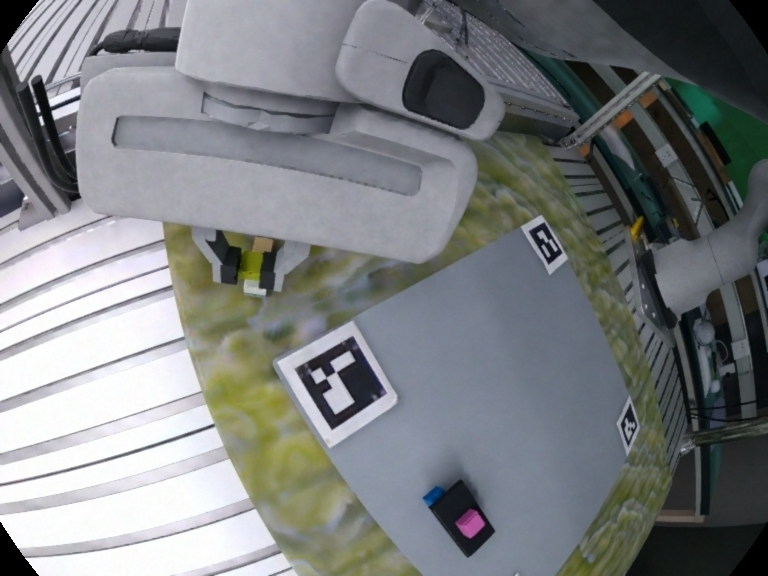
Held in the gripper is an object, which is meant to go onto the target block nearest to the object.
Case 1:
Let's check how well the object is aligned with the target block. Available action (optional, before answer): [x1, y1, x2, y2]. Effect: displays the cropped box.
[210, 210, 310, 310]
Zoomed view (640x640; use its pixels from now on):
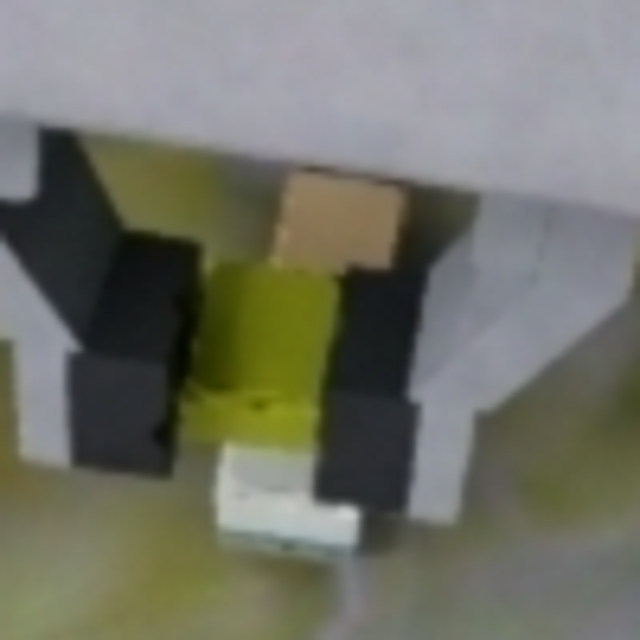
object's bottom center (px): [267, 377]
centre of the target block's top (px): [303, 398]
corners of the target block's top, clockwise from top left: [259, 298], [379, 317], [350, 501], [225, 483]
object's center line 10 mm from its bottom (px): [265, 335]
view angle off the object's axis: 24°
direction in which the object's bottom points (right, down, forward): [-0.37, 0.35, 0.86]
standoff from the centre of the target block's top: 10.9 mm
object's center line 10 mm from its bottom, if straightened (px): [266, 337]
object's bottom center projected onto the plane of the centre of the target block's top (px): [268, 417]
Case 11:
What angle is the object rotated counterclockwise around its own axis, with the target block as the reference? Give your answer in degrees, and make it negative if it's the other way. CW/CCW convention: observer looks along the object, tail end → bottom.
2
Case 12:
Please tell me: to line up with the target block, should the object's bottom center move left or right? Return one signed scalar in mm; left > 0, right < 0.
-3.9
